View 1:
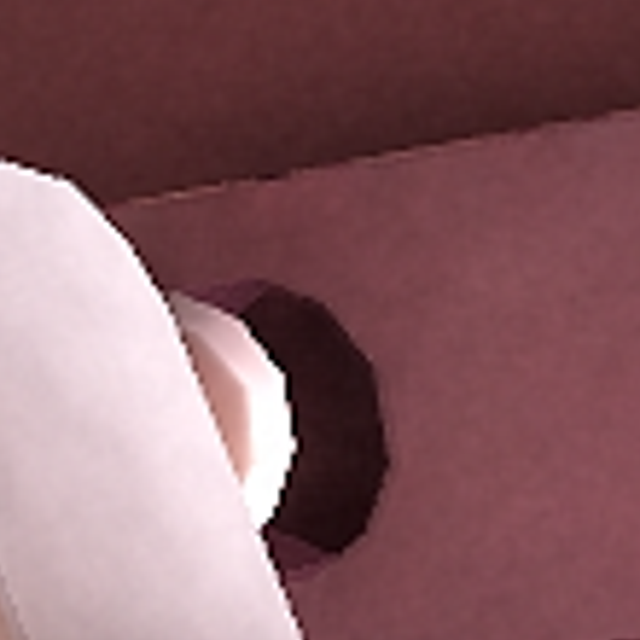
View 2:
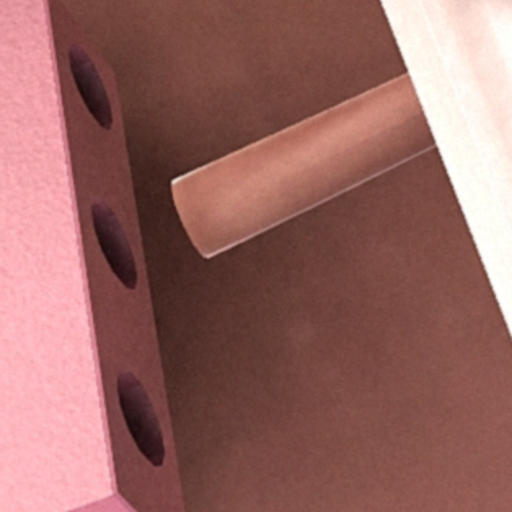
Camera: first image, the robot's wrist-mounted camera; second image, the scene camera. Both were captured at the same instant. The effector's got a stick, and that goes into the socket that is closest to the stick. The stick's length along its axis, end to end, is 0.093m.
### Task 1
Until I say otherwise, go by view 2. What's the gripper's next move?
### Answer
Tilt the stick's tail end 2° down in the image and 2° towards the camera, pivoting on its leading end. Shift the stick 0.7 mm up in the image. Then guide it straight in.
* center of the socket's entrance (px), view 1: (247, 433)
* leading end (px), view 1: (167, 432)
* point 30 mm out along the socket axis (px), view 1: (4, 492)
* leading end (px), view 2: (190, 219)
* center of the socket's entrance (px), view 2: (114, 243)
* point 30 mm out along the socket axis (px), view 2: (311, 166)
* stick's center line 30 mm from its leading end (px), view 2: (388, 131)
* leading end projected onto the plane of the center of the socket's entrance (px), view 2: (117, 247)
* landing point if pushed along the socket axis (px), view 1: (248, 413)
